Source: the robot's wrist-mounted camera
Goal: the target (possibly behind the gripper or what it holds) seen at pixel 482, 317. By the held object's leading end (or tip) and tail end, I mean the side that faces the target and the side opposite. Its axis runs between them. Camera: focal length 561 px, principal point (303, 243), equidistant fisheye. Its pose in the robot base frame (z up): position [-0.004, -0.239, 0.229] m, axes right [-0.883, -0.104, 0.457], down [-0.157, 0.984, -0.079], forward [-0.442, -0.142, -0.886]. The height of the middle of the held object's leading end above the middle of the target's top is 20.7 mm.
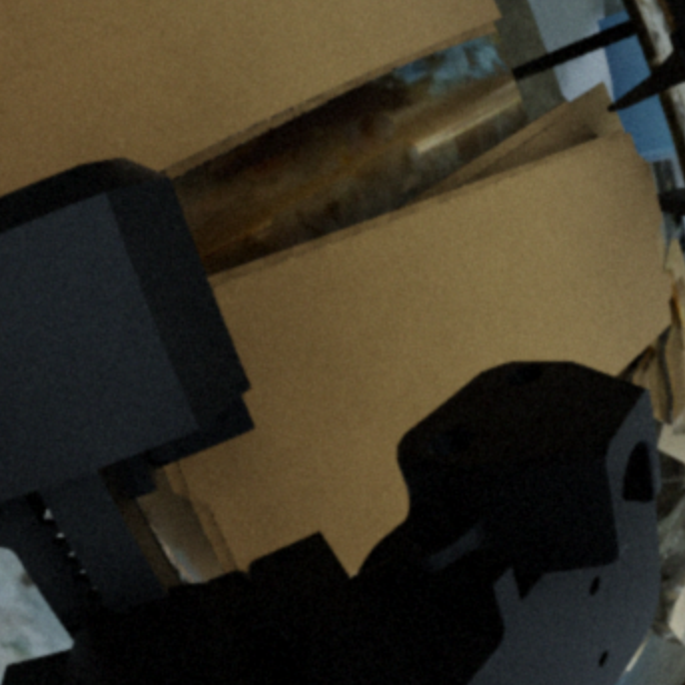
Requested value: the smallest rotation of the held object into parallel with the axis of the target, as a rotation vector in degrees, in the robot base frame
[0, -2, 0]

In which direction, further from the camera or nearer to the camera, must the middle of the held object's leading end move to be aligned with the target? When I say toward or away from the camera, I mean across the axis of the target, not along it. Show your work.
Leading end at (500, 318), target at (482, 317)
Gap along the axis ≈ 20.7 mm
Pushed straight on, it lands at (467, 317)
Its miss has a component of 15.0 px nearer to the camera
Scale that way ≈ 1.49 px/mm
Offset = 15.0 / 1.49 = 10.1 mm
Answer: Further

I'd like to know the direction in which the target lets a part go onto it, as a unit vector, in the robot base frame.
[0.00, 0.00, -1.00]

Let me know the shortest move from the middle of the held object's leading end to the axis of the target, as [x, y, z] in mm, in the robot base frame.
[-10.0, -0.7, 0.0]

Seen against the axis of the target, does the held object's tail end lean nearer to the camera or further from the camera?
Nearer

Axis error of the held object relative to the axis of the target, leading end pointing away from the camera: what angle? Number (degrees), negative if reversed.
2

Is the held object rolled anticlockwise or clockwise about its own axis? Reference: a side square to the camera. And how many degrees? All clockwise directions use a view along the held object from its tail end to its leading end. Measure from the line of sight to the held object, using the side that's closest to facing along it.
Anticlockwise, 23°

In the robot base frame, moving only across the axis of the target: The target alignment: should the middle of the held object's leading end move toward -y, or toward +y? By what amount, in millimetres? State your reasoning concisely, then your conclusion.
Move toward the bottom of the picture ≈ -0.2 mm, along [-0.05, 1.00, 0.00]
Move further from the camera ≈ 10.1 mm, along [-1.00, -0.05, 0.00]
y: -0.2 × 1.0 + 10.1 × -0.05 = -0.7 mm
Answer: -y, 0.7 mm

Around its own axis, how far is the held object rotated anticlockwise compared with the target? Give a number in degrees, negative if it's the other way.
-10

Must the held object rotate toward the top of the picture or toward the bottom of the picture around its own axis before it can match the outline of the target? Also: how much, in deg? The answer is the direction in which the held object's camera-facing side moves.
Down, 10°
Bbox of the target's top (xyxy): [131, 102, 642, 622]
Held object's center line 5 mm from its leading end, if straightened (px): (508, 318)
